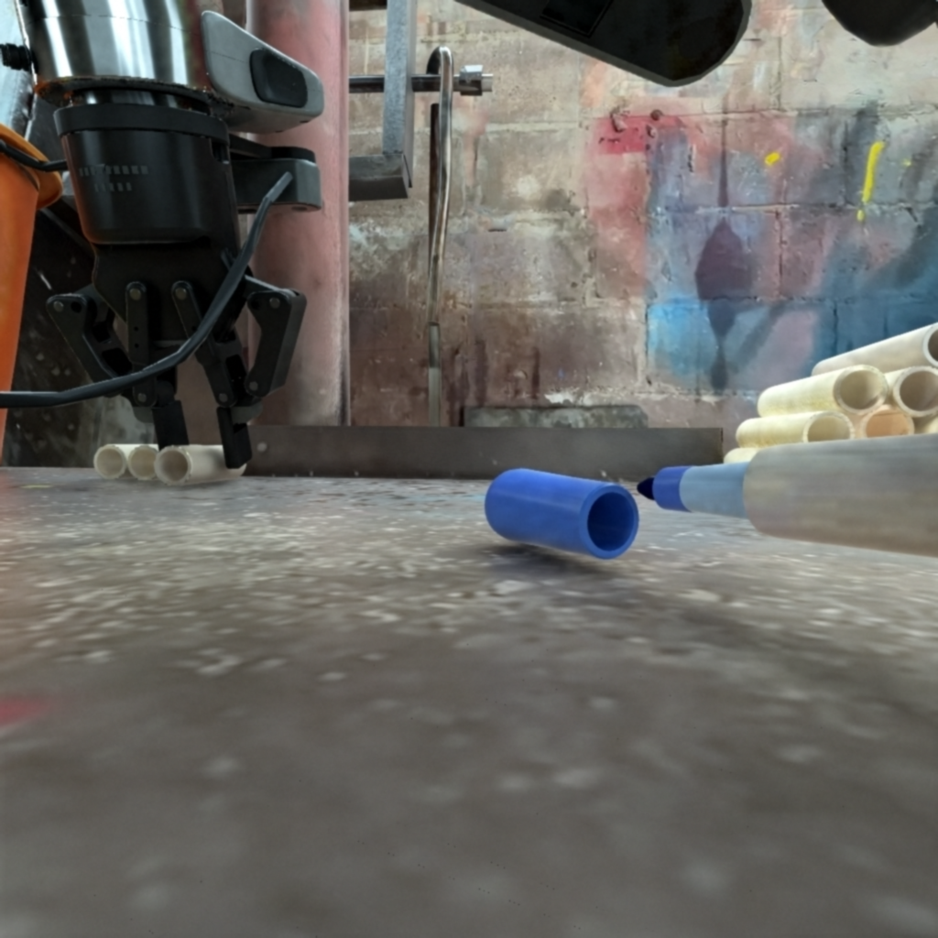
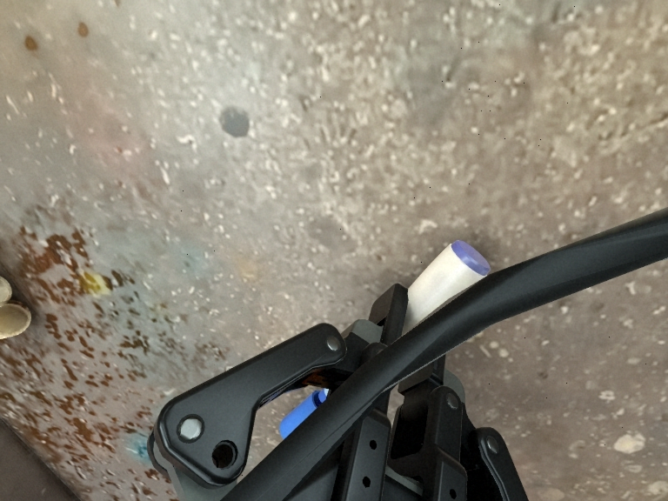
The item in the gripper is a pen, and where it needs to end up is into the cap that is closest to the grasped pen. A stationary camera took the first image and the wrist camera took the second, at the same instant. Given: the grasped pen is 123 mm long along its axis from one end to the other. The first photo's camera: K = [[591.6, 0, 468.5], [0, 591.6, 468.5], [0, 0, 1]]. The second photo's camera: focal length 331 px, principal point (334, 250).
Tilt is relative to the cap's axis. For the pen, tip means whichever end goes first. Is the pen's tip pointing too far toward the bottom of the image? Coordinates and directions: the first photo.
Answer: Yes

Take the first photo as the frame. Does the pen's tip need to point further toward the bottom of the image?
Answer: No

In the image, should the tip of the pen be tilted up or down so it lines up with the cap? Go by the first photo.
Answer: up

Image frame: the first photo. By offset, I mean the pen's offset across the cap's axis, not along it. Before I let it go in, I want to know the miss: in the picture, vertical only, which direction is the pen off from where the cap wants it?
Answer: Up

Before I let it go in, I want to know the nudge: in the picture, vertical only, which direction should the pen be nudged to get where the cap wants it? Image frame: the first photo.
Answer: Down

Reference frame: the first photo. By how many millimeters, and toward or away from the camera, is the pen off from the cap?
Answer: 3 mm away from the camera.
